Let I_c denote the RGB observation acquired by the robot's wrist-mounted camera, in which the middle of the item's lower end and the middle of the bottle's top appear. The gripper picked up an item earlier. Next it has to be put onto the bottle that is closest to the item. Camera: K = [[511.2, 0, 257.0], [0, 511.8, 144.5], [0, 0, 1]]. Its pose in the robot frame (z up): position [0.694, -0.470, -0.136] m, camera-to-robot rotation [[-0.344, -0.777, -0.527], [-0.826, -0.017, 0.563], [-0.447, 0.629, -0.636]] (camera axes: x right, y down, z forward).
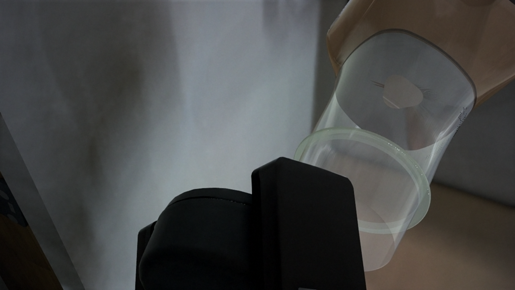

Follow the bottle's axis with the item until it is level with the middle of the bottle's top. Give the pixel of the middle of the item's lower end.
[281, 187]

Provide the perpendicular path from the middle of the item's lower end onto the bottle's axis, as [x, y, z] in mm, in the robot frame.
[-14.6, -10.0, 0.0]

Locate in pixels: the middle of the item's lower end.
[246, 244]

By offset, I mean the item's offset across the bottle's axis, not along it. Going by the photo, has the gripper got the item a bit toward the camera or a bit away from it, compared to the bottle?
A bit toward the camera, 6 mm.

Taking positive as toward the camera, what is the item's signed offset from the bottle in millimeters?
+6 mm

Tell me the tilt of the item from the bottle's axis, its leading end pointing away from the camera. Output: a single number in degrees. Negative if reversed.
0

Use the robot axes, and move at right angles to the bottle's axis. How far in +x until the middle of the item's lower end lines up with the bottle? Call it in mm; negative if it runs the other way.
-15

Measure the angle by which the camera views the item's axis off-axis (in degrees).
60 degrees

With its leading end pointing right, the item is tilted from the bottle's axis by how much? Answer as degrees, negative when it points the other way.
-9

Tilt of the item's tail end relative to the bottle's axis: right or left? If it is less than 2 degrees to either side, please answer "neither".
right

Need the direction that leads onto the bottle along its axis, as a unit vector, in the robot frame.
[0.00, 0.00, -1.00]

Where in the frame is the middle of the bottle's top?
[333, 232]

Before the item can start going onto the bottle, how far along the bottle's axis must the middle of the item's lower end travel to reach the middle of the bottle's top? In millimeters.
19 mm

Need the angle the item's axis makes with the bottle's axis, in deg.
9 degrees
